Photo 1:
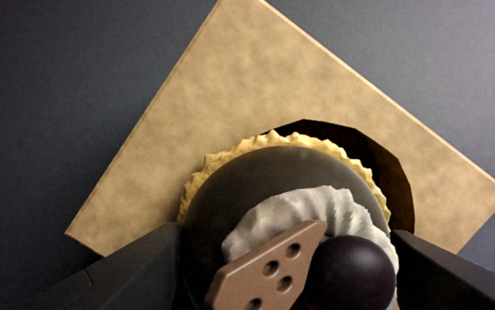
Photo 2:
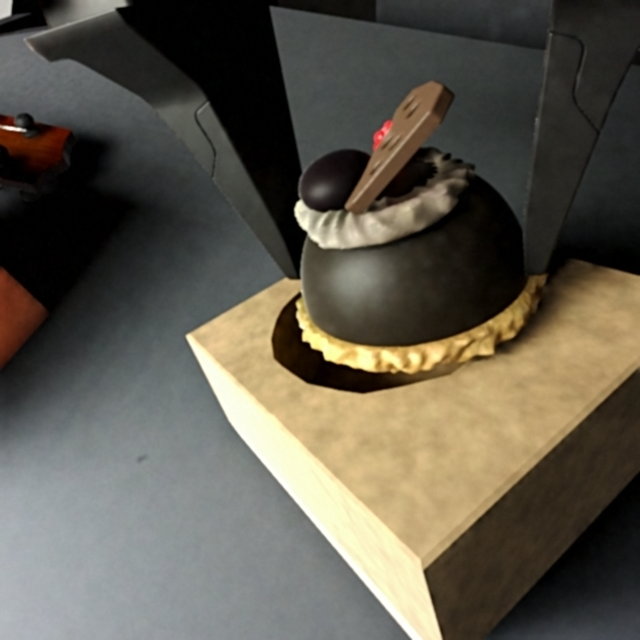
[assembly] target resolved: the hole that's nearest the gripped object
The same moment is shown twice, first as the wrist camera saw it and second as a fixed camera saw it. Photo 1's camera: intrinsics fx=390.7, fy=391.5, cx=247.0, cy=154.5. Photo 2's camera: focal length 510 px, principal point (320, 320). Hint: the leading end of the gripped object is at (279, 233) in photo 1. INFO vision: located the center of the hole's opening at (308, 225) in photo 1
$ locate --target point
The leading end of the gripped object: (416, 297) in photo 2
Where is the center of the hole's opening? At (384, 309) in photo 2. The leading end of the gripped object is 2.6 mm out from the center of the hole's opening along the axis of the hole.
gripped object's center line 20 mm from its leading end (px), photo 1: (286, 266)
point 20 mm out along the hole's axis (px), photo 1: (320, 256)
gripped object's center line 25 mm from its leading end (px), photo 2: (400, 214)
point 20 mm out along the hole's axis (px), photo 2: (369, 247)
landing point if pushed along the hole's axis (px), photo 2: (418, 305)
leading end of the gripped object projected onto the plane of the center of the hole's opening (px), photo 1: (278, 229)
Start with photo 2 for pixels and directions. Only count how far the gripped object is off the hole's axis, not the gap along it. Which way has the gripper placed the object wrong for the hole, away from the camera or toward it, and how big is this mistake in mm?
Toward the camera, 1 mm.
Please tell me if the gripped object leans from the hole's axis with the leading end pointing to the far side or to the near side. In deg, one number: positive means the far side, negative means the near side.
0.6
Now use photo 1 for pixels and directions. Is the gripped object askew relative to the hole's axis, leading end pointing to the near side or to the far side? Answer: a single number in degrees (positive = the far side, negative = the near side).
0.6
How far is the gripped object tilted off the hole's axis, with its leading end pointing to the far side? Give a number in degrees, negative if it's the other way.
0.6
